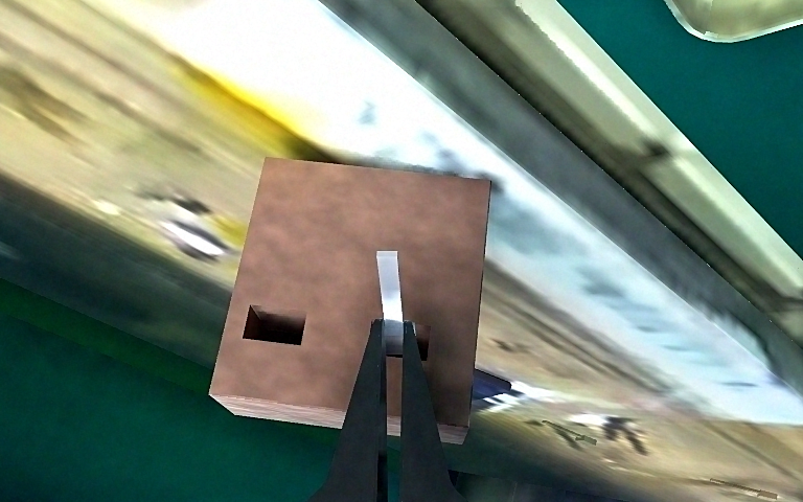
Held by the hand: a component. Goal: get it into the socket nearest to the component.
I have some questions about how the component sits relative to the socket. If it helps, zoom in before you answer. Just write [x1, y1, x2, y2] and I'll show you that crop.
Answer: [280, 220, 490, 430]
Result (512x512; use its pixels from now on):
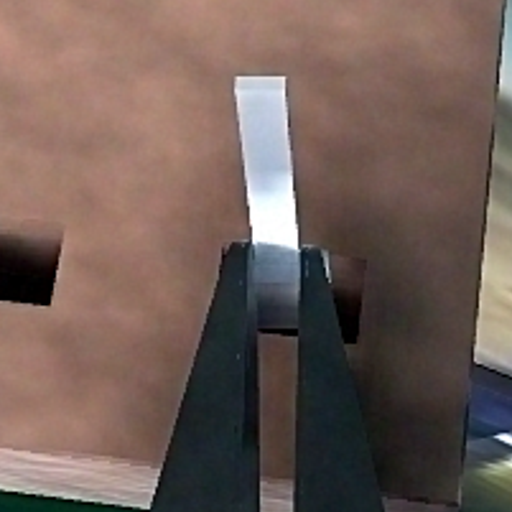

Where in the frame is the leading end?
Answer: (282, 313)

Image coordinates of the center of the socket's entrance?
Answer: (289, 292)

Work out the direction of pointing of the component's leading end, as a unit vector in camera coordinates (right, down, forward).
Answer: [0.04, 0.58, 0.81]

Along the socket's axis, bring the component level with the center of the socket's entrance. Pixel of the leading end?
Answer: (284, 339)

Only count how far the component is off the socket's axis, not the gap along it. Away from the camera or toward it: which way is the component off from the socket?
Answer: toward

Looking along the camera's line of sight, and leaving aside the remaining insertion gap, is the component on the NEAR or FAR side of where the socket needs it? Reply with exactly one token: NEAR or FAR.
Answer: NEAR

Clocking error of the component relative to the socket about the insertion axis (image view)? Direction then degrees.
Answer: CCW 6 deg

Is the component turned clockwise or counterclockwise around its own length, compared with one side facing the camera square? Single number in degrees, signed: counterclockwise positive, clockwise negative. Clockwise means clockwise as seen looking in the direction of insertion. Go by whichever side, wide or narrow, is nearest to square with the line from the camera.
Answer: -7

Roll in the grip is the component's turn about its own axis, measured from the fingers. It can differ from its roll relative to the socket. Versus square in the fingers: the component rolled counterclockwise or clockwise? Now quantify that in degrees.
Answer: clockwise, 1°

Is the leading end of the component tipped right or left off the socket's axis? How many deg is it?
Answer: 0°

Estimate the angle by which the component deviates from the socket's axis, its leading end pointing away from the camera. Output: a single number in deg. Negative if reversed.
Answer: -12

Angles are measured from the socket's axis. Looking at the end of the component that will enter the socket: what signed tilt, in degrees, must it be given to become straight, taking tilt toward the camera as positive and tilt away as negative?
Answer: -12°

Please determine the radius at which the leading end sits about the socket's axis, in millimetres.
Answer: 3.7 mm
